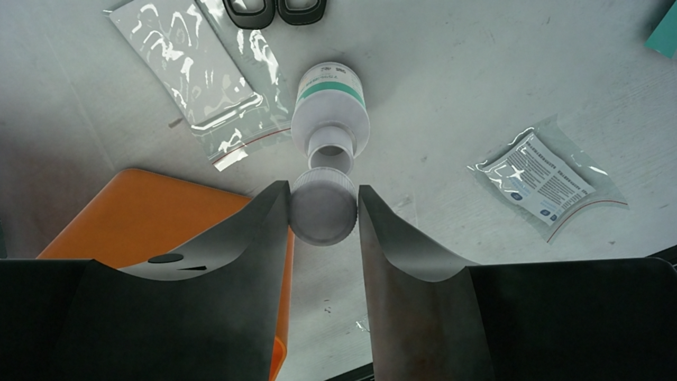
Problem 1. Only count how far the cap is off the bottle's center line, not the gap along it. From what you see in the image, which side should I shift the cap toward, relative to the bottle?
The right
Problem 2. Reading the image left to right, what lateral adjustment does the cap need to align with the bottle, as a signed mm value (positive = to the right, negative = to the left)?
+3.0 mm
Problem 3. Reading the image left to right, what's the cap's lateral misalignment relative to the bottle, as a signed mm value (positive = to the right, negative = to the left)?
-3.0 mm
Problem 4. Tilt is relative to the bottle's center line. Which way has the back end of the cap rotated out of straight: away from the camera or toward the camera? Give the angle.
Toward the camera, 17°
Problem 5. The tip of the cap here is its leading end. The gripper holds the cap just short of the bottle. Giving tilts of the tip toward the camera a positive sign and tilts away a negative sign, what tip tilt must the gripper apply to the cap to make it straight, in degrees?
+17°
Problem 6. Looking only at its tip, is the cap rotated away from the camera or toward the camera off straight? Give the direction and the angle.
Away from the camera, 17°
